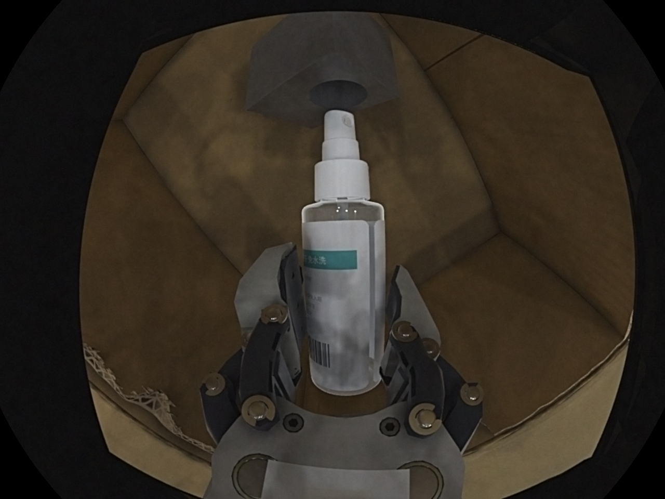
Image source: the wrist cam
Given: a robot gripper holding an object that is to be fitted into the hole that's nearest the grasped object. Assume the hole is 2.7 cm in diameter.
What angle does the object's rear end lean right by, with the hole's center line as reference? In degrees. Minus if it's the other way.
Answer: 0

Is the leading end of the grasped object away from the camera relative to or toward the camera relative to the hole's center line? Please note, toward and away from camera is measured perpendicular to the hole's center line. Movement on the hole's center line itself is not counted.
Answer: away

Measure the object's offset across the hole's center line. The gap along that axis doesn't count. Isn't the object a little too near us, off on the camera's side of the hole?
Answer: No

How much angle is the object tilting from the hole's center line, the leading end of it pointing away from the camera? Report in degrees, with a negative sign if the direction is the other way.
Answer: -1

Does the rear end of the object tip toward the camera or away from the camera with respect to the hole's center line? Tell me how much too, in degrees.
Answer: 1° away
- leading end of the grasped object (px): [339, 114]
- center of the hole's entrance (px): [338, 95]
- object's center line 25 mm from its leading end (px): [340, 160]
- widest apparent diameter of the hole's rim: 59 px
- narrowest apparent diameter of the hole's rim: 28 px
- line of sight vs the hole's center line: 59°
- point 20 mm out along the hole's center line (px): [339, 134]
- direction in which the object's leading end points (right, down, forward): [-0.03, -1.00, -0.09]
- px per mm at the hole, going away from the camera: 1.0
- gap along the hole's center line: 3.0 mm
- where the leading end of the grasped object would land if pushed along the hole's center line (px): [338, 109]
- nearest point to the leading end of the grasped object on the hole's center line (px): [338, 101]
